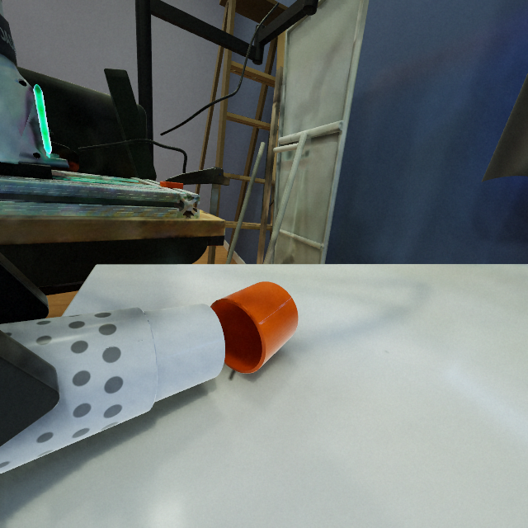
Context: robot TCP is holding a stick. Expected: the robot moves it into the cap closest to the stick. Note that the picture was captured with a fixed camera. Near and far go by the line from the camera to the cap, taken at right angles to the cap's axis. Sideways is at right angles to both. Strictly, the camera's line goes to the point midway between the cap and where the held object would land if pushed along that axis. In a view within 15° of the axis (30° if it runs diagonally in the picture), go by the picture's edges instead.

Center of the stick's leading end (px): (204, 339)
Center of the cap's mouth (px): (232, 336)
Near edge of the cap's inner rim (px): (254, 323)
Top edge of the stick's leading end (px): (195, 306)
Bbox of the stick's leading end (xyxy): [188, 303, 225, 378]
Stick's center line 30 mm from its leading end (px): (89, 370)
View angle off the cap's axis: 51.6 deg
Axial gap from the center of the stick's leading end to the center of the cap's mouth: 7.9 mm
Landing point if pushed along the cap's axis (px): (222, 329)

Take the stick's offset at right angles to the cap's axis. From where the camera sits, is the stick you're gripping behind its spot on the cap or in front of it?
Behind

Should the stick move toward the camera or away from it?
toward

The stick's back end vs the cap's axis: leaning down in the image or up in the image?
Up

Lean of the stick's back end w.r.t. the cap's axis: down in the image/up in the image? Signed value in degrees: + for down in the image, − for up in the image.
-14.9

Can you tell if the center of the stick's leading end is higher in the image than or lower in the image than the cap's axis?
Higher

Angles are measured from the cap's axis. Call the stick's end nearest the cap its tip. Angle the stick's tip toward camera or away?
away

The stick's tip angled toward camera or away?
toward
